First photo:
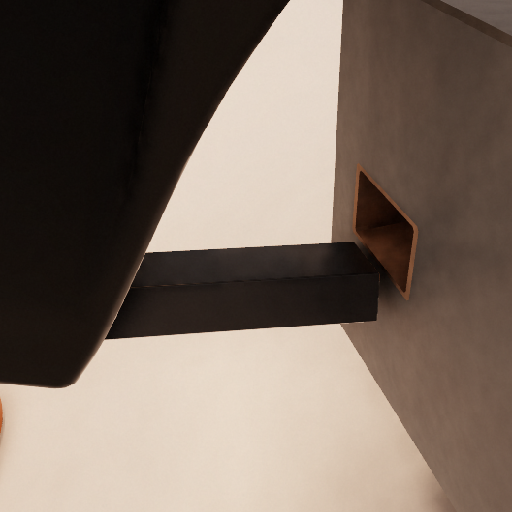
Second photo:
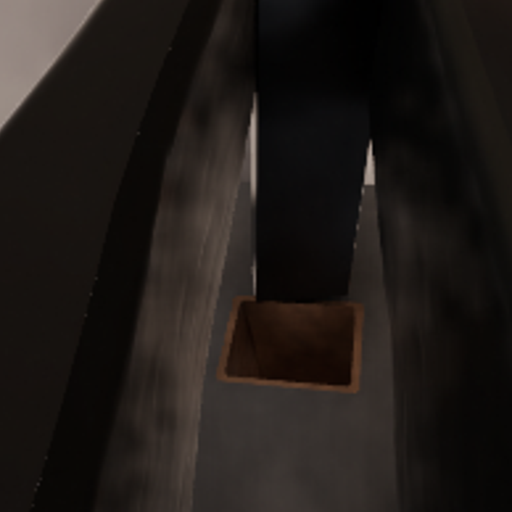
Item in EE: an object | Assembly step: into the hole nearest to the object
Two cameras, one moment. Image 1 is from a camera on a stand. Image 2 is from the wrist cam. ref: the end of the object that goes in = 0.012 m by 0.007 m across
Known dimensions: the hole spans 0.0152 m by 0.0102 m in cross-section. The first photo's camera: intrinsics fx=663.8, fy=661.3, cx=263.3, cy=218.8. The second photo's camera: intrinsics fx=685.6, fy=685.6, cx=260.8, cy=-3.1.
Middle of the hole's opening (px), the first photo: x=381, y=229
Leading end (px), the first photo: x=365, y=279
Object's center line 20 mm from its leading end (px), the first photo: x=220, y=288
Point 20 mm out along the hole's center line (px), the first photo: x=235, y=259
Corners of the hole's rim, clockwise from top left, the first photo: x=359, y=169, x=414, y=228, x=405, y=294, x=355, y=230
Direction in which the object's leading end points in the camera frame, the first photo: [0.99, -0.05, 0.14]
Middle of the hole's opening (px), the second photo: x=291, y=340
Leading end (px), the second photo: x=298, y=275
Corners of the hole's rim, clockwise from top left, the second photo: x=240, y=299, x=356, y=306, x=350, y=387, x=223, y=375
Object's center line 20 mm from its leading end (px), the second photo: x=305, y=174
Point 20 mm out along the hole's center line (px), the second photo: x=267, y=230
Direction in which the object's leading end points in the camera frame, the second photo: [-0.01, 0.81, 0.58]
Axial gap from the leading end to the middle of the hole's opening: 2 mm
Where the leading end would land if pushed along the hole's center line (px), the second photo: x=300, y=283
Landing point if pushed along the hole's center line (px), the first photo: x=376, y=277
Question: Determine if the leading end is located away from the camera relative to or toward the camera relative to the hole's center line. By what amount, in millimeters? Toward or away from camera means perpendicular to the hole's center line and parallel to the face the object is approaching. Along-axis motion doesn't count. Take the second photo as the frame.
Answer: 8 mm away
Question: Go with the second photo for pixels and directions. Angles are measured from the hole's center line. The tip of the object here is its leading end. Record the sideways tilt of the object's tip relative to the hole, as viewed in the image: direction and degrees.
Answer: Left, 8°
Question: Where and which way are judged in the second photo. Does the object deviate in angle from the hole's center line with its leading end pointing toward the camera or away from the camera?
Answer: Away
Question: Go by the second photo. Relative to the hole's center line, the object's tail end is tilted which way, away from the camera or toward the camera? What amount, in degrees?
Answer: 6° toward
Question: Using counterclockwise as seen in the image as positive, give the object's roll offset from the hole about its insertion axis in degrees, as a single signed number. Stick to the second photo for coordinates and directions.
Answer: 15
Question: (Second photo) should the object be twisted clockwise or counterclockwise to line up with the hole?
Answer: clockwise
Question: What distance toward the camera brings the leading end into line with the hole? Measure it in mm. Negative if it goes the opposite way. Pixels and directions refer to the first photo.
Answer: +5
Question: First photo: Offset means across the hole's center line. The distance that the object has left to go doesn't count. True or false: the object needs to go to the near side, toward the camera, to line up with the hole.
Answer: True
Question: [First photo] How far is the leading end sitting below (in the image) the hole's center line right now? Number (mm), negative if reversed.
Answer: +6
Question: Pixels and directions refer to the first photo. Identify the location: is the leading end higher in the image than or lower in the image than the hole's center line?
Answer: Lower
